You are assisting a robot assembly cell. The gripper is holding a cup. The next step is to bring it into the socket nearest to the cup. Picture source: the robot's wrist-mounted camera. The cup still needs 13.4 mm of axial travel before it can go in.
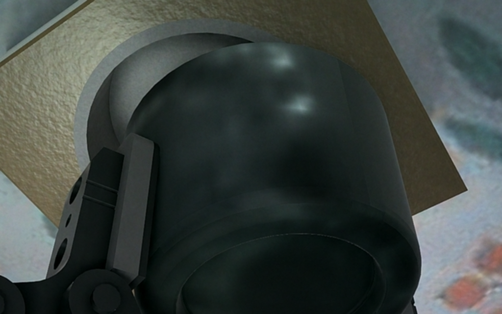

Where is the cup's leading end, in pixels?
(257, 159)
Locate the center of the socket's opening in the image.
(209, 153)
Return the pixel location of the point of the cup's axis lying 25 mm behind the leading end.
(268, 222)
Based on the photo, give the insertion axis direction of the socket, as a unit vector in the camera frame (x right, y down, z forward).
[0.03, -0.49, 0.87]
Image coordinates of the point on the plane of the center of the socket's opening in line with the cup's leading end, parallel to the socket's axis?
(258, 138)
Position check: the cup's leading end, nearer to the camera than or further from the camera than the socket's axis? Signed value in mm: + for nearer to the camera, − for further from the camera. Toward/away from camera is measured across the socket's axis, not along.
+7.3
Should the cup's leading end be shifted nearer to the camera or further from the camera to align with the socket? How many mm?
7.3 mm further
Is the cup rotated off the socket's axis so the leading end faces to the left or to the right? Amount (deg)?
9 degrees left
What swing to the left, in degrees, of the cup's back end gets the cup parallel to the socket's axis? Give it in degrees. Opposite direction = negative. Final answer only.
+9
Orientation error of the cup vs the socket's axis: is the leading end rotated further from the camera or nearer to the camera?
nearer
